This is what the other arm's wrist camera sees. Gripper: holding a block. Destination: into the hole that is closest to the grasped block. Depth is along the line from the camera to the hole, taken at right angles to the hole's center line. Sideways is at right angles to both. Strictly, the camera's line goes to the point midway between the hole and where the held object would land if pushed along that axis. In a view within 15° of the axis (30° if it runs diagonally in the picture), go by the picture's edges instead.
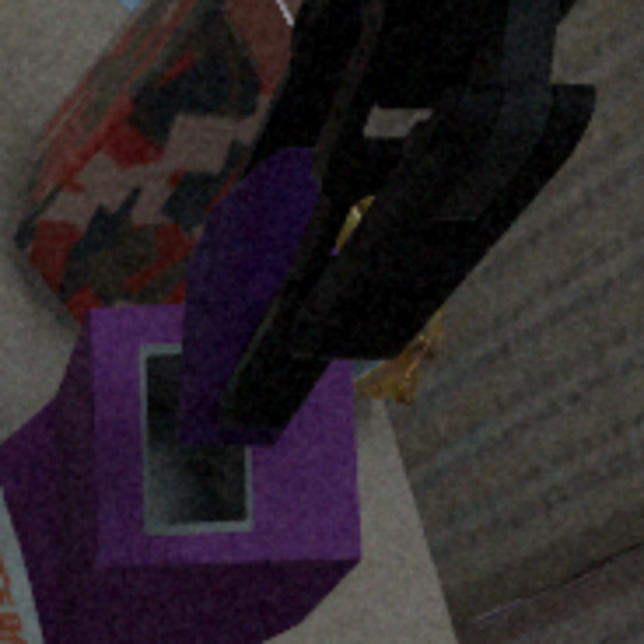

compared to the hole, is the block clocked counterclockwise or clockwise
clockwise
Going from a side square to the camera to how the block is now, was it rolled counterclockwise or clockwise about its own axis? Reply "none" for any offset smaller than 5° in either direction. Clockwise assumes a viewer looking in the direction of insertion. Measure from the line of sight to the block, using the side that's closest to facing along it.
counterclockwise
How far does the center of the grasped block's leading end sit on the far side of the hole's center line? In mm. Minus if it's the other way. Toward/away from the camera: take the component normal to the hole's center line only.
-4.0
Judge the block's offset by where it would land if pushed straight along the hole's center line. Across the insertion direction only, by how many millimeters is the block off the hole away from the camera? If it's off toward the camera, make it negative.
-4.0 mm
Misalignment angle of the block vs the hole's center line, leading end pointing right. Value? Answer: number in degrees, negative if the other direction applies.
2
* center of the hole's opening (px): (196, 437)
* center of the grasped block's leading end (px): (229, 358)
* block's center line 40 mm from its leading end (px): (298, 228)
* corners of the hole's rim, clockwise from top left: (145, 354), (240, 350), (248, 521), (150, 524)
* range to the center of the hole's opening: 44.3 cm
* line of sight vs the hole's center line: 44°
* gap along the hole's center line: 33.6 mm
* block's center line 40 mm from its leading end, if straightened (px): (302, 229)
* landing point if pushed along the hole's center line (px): (182, 442)
